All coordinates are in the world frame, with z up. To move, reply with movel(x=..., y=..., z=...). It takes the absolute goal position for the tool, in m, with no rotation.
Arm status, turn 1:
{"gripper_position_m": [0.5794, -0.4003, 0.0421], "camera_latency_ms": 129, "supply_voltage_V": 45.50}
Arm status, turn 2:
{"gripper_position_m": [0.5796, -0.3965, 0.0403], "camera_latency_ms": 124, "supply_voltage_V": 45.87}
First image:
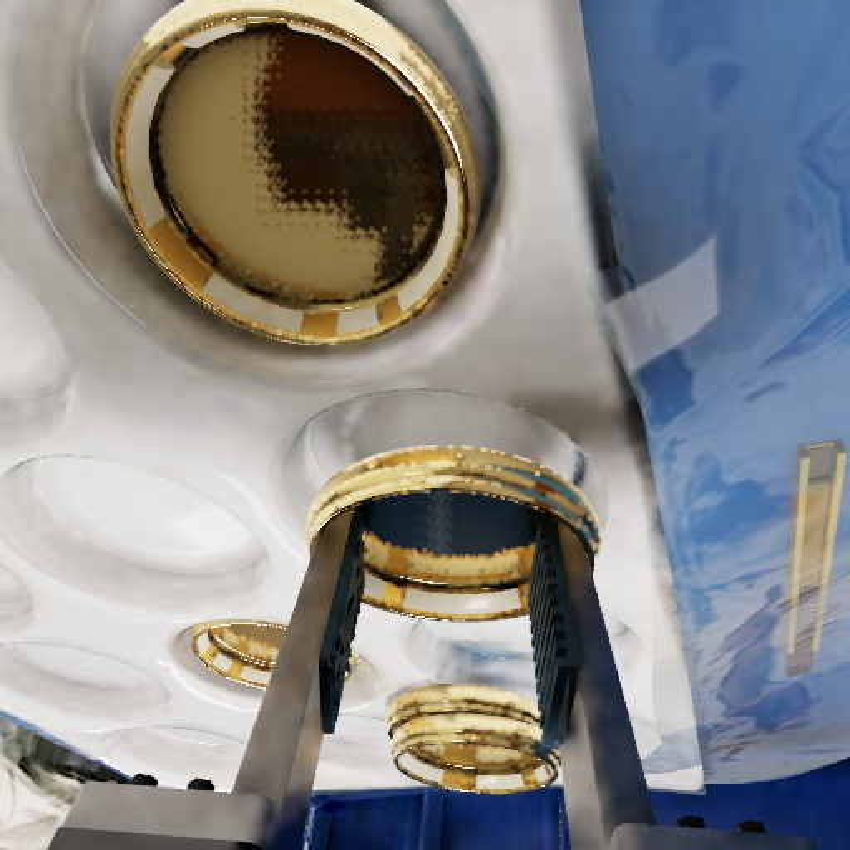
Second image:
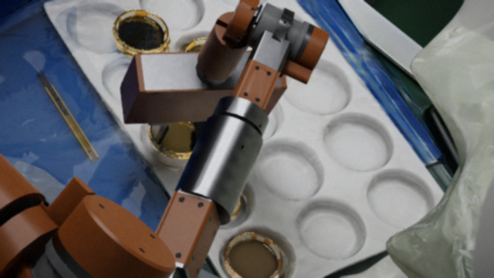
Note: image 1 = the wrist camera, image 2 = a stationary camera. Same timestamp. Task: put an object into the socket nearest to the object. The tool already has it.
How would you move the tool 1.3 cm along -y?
movel(x=0.5796, y=-0.4095, z=0.0403)

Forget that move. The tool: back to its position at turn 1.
movel(x=0.5794, y=-0.4003, z=0.0421)

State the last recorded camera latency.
124 ms
